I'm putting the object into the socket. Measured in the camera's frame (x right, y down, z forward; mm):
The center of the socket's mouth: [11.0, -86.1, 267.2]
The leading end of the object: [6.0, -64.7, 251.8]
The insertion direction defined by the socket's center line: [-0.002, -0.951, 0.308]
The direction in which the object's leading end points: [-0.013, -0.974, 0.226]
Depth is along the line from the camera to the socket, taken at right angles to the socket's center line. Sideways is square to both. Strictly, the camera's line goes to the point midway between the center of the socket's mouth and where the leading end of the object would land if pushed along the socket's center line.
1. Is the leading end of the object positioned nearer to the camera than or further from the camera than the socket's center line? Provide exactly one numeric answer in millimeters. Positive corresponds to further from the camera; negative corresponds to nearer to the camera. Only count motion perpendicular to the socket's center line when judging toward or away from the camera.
-8.3

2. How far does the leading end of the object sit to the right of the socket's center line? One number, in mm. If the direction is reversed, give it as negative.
-4.8

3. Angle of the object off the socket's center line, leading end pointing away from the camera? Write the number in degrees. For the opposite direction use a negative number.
-5
